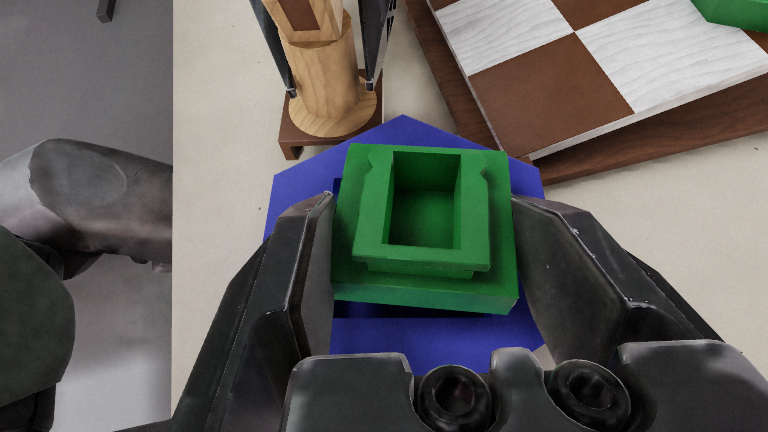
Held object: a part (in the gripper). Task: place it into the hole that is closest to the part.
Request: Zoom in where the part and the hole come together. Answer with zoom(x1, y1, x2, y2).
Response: zoom(200, 52, 580, 432)
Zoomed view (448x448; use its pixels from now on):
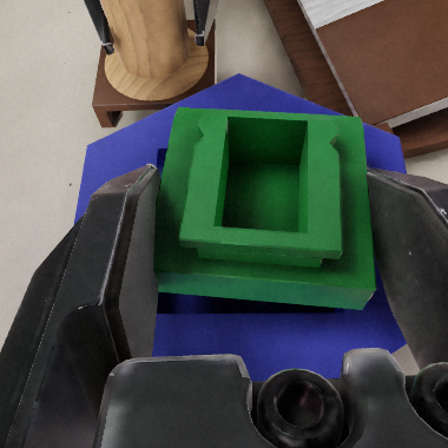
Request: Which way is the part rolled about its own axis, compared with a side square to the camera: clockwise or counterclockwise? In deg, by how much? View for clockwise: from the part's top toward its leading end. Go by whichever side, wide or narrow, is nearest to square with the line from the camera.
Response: 0.6 deg counterclockwise
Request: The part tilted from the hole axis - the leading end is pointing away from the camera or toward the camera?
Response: Toward
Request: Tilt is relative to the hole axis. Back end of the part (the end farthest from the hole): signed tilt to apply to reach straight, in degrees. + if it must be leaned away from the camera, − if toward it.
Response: -4.5°
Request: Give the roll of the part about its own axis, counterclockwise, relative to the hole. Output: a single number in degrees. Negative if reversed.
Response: -5.4
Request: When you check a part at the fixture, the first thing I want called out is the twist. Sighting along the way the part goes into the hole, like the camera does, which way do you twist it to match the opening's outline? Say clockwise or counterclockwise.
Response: counterclockwise
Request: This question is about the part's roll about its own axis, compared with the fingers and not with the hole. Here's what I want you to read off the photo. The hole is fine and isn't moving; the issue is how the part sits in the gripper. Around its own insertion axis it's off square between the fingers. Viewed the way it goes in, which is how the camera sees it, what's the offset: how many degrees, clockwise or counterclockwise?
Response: 7.8 degrees clockwise
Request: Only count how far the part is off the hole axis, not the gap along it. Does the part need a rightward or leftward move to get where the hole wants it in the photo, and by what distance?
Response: Leftward, 4.7 mm
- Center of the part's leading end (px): [260, 210]
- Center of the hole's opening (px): [241, 222]
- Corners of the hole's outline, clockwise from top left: [157, 148], [324, 144], [344, 312], [144, 314]
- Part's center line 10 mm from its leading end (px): [262, 187]
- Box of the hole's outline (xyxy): [144, 144, 344, 314]
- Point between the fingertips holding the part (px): [254, 183]
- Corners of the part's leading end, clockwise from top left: [181, 132], [352, 142], [362, 310], [151, 291]
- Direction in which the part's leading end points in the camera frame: [0.04, 0.54, 0.84]
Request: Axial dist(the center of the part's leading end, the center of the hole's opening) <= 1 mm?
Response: No
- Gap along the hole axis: 0.0065 m
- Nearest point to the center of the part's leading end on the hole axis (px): [241, 210]
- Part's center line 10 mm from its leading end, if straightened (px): [261, 190]
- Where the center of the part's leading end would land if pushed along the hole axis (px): [260, 221]
